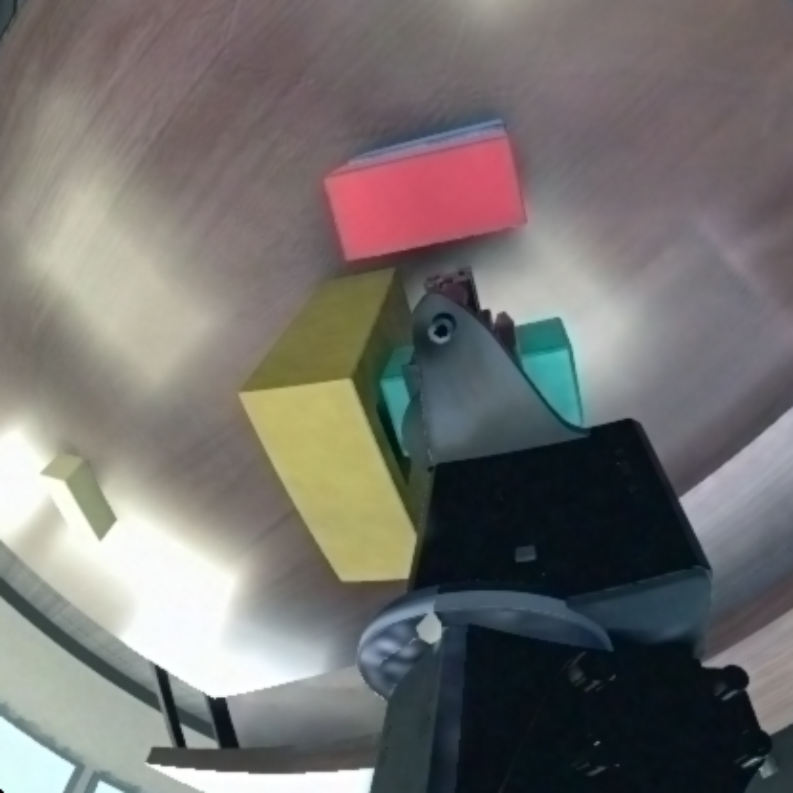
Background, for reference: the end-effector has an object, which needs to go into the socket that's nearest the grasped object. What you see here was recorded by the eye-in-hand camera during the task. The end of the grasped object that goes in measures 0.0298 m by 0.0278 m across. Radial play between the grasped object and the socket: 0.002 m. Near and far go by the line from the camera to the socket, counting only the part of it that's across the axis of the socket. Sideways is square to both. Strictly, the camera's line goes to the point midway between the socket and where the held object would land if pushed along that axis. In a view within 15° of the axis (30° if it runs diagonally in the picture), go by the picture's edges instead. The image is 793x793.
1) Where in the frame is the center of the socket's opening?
(398, 422)

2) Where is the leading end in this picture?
(397, 400)

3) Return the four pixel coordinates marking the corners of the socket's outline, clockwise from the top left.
(390, 358), (416, 432), (407, 488), (375, 408)

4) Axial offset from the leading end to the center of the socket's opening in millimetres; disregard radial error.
1 mm

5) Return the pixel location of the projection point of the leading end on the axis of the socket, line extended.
(401, 421)

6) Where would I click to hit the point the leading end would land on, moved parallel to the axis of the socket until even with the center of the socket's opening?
(394, 401)

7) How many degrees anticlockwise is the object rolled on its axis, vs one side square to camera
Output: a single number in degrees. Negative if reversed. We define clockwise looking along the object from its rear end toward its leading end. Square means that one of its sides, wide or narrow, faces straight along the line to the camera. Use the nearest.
26

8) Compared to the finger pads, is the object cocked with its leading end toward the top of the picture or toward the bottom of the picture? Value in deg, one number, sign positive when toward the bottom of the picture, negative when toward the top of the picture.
0

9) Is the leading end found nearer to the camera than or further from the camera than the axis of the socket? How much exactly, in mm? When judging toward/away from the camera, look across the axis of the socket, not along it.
Hard to tell from this view: somewhere between 6 mm nearer and 5 mm further. A closer look or another angle would help.

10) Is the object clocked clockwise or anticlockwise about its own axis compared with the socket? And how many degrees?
6° clockwise

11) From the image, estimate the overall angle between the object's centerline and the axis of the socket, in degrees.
1
